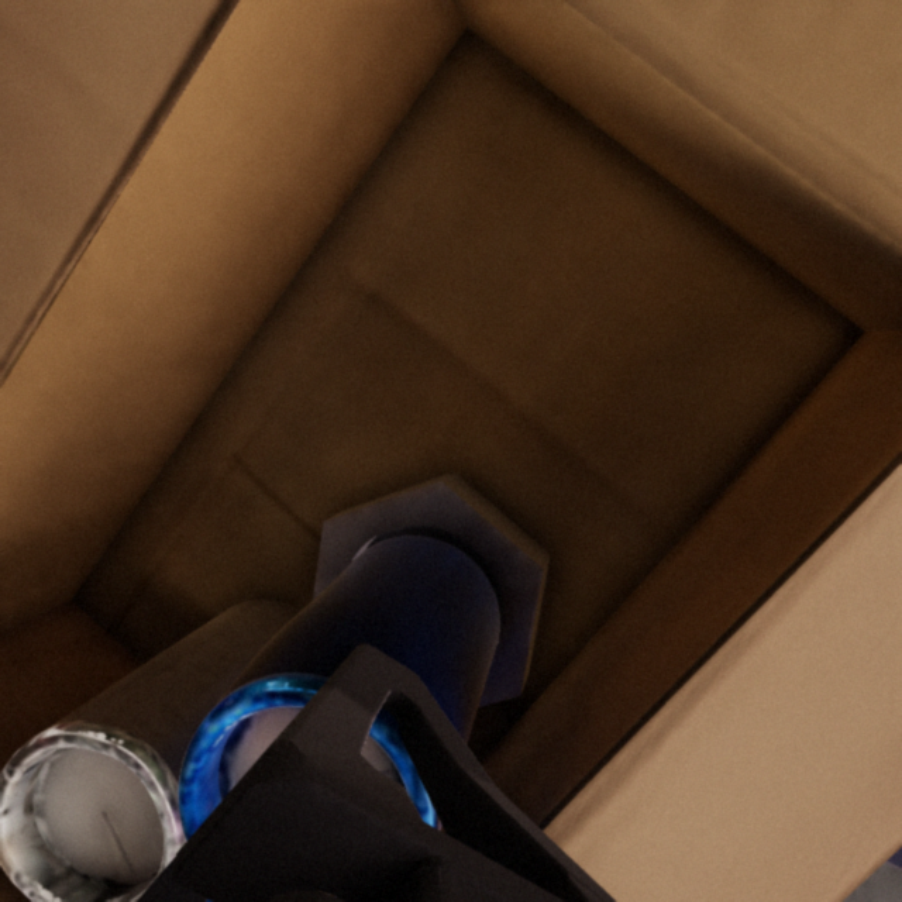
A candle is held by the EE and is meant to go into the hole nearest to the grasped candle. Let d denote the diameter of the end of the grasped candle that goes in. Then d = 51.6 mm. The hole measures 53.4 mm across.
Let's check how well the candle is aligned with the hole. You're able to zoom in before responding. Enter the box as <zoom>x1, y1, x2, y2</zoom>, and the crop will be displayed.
<zoom>250, 410, 570, 730</zoom>
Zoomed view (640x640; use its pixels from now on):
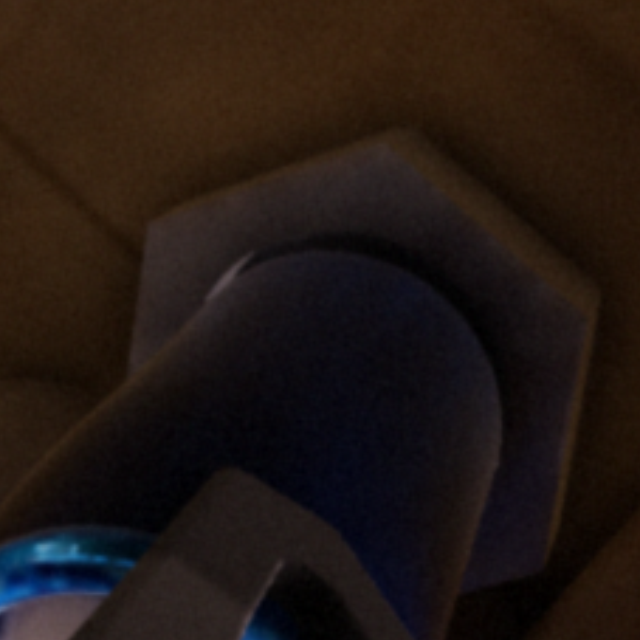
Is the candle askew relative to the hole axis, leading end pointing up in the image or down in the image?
Up
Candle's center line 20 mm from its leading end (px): (308, 458)
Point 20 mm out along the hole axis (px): (307, 436)
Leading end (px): (336, 409)
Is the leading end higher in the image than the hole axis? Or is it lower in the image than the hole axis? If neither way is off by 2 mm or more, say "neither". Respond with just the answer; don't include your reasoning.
neither
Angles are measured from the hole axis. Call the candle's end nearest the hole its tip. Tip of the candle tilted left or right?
Left
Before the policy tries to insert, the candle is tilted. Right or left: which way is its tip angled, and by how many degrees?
Left, 3 degrees
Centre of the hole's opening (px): (341, 396)
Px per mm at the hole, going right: 6.1
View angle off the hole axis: 23°
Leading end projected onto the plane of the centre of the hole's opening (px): (348, 394)
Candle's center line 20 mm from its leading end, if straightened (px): (300, 452)
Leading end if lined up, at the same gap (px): (329, 410)
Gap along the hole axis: 8 mm
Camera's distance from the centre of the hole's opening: 28.3 cm
